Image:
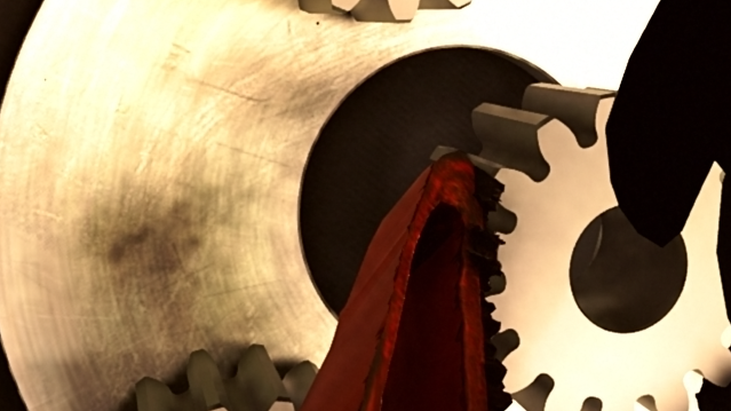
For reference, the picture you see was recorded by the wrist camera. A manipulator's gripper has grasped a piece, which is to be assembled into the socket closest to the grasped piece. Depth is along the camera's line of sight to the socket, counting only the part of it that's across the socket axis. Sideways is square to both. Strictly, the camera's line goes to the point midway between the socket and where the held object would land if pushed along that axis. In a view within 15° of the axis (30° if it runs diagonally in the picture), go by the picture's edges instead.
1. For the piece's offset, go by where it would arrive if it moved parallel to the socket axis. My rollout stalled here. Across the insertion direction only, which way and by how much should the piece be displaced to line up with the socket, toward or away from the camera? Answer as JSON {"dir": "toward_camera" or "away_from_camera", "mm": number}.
{"dir": "toward_camera", "mm": 6}

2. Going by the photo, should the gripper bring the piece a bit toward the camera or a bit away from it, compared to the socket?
A bit toward the camera, 6 mm.
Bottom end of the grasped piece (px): (551, 232)
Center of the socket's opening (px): (460, 207)
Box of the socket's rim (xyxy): [303, 46, 604, 365]
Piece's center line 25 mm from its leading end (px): (628, 268)
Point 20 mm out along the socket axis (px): (503, 230)
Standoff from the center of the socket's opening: 2.2 cm
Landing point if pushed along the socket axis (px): (499, 206)
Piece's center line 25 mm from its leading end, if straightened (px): (631, 270)
